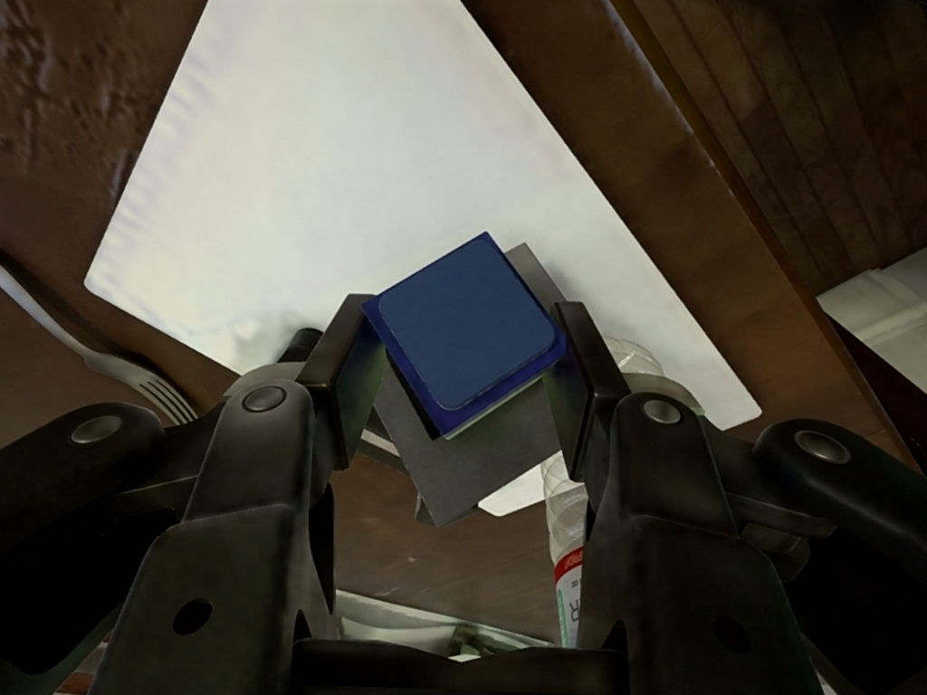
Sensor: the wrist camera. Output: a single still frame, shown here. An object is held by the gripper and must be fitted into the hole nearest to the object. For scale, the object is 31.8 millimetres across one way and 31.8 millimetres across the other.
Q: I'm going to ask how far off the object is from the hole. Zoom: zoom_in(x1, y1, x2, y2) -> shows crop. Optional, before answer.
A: zoom_in(330, 210, 640, 520)
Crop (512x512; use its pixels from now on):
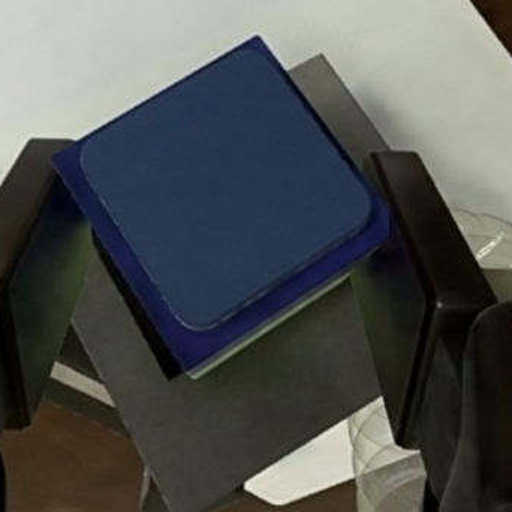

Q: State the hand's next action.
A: Tilt the object's back end 3° up in the image, pivoting on its leading end. Turn it 3° clockwise, as seen from its back end. Shift the object 3.2 mm left and 0.6 mm up in the image. Then push it straight in.

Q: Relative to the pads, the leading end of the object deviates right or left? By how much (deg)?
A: 0°

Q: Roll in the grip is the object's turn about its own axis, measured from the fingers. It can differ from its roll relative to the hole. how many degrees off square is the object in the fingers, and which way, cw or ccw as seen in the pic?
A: 35° ccw

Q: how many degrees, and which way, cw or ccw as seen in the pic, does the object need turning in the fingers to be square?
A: 35° cw

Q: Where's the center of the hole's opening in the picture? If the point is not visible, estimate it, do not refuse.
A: [202, 253]

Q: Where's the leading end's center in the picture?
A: [220, 255]

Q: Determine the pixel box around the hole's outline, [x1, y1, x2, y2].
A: [78, 139, 329, 381]

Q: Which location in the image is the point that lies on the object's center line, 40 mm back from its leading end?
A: [224, 187]

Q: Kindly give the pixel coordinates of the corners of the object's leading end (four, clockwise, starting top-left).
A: [98, 230], [244, 140], [344, 280], [194, 380]

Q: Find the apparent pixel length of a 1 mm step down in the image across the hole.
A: 5.3

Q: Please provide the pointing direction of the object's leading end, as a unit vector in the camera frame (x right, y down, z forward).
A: [-0.01, 0.25, 0.97]

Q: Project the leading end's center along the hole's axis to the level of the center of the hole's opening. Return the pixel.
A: [220, 257]

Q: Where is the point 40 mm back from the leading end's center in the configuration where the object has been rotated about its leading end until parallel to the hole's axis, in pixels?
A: [227, 172]
